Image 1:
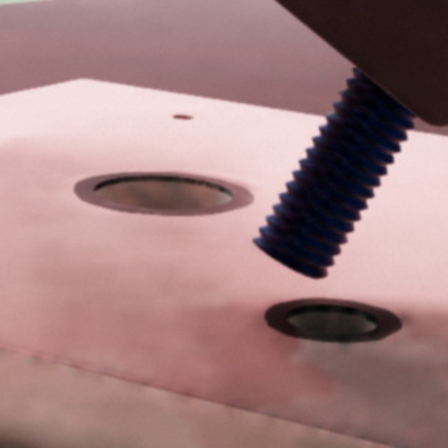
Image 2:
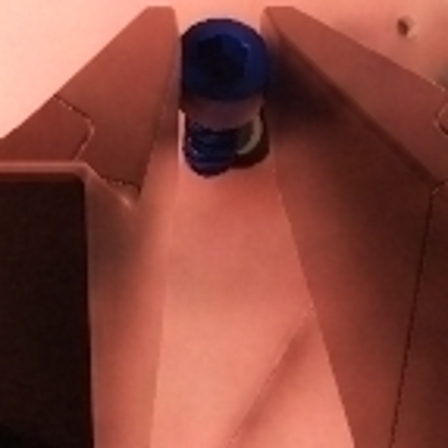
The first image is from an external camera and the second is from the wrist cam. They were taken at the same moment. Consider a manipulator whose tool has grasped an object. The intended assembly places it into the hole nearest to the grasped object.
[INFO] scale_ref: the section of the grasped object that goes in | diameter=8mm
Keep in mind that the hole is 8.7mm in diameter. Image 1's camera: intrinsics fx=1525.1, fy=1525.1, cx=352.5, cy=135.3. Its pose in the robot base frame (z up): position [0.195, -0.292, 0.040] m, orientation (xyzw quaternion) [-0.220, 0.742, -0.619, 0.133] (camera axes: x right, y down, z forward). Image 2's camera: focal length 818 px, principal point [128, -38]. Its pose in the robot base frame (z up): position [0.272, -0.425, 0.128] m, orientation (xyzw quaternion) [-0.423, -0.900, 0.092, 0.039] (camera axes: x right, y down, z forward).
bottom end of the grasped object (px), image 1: [288, 259]
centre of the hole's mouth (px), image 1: [332, 319]
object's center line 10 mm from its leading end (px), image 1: [340, 171]
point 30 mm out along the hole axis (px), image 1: [356, 4]
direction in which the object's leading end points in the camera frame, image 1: [-0.50, 0.86, 0.09]
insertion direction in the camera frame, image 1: [-0.08, 0.98, 0.20]
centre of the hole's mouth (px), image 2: [234, 127]
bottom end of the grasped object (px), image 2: [208, 152]
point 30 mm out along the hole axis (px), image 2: [263, 126]
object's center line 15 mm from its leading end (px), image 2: [215, 105]
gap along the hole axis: 4.4 mm
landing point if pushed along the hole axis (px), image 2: [205, 151]
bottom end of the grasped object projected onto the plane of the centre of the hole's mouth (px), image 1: [285, 303]
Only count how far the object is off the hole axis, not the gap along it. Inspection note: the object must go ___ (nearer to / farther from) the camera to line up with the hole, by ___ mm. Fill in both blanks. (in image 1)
Nearer to, 3.9 mm
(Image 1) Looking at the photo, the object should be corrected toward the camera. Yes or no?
Yes
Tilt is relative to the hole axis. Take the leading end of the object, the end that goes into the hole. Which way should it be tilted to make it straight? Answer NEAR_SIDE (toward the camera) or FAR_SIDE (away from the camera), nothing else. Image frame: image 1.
FAR_SIDE
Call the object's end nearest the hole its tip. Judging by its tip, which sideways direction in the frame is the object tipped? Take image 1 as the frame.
Left
